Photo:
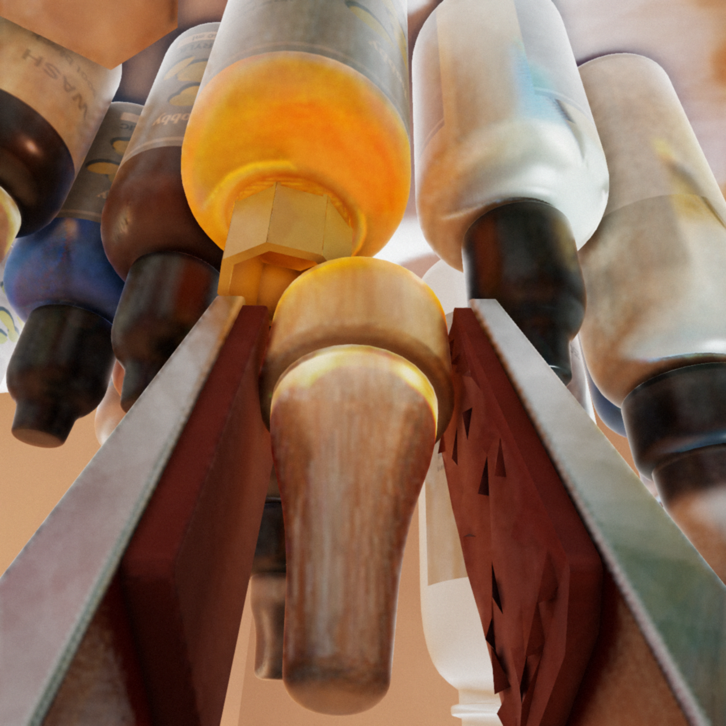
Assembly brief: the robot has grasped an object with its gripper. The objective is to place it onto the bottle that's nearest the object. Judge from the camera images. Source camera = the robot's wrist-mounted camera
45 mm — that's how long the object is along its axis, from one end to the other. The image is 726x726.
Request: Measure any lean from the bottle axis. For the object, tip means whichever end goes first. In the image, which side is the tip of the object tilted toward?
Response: Right
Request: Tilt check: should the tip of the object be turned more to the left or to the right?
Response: left
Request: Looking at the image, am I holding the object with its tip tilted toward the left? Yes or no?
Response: No
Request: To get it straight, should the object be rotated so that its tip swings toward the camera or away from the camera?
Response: Toward the camera
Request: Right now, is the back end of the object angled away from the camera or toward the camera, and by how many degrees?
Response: Toward the camera, 19 degrees
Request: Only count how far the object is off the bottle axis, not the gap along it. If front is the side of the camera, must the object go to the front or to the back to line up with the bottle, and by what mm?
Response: To the front, 1.1 mm.
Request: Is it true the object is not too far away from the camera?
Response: No
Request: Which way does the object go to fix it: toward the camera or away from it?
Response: Toward the camera, 1.1 mm.
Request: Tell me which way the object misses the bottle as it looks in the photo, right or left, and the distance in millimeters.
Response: Right, 10.8 millimeters
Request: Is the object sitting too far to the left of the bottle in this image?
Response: No
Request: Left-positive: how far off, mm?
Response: -10.8 mm
